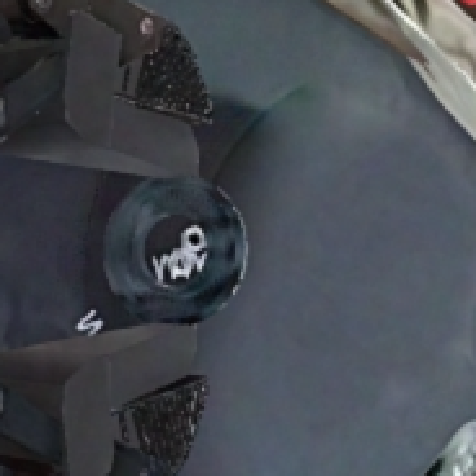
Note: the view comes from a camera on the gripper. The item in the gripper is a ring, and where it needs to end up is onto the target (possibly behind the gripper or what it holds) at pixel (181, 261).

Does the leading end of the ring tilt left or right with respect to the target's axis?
Right
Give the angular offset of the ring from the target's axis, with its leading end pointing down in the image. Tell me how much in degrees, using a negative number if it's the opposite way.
-6.3
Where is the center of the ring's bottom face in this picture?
(176, 250)
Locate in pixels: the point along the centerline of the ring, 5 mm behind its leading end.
(171, 250)
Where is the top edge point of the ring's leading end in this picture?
(177, 176)
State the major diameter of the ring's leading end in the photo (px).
148
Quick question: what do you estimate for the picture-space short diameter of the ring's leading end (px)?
136
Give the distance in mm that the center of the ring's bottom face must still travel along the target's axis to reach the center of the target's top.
Hard to tell when looking along the axis: roughly 14 to 38 mm. A side view would settle it.
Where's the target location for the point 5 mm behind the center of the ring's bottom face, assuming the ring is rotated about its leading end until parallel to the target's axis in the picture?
(178, 248)
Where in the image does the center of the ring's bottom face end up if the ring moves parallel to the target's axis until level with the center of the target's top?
(167, 259)
